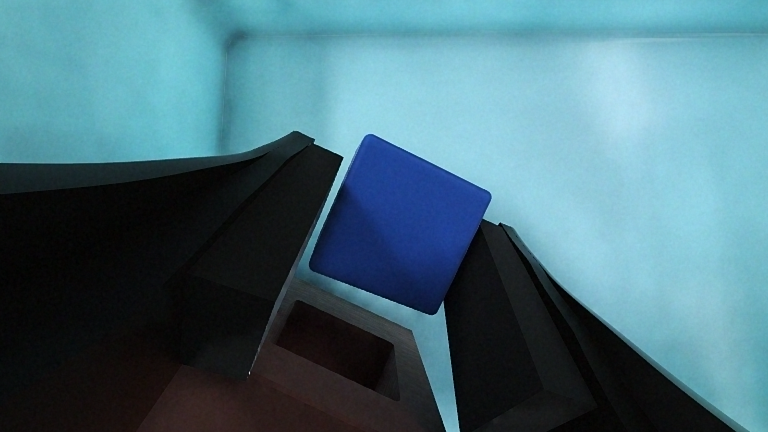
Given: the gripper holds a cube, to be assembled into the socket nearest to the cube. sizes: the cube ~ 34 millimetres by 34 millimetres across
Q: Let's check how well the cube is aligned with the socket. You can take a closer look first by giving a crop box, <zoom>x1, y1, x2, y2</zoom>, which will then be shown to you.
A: <zoom>130, 42, 520, 432</zoom>
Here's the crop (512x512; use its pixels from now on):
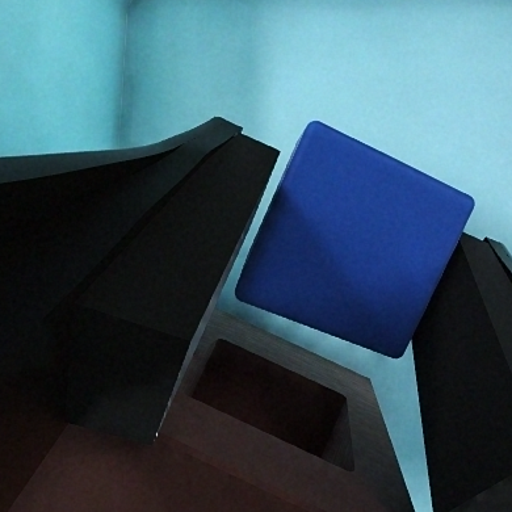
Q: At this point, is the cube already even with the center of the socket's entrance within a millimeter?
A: no
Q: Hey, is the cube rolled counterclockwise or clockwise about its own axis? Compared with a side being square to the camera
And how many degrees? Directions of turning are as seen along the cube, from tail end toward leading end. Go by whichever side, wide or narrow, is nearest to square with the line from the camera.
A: 13° counterclockwise
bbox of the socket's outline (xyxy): [156, 337, 355, 474]
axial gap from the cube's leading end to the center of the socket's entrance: 20.7 mm
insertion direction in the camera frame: [-0.41, 0.91, -0.09]
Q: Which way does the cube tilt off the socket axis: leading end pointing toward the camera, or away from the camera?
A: away
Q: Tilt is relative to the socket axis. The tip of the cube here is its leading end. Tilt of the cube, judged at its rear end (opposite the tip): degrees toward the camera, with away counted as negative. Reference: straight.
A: 9°
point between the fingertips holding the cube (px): (351, 206)
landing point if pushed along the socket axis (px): (272, 390)
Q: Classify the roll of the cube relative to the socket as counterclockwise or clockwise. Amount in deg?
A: 13° counterclockwise
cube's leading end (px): (311, 302)
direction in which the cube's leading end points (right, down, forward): [-0.41, 0.91, 0.07]
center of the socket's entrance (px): (272, 390)
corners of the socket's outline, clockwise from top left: (156, 380), (220, 337), (346, 396), (355, 474)
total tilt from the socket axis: 9°
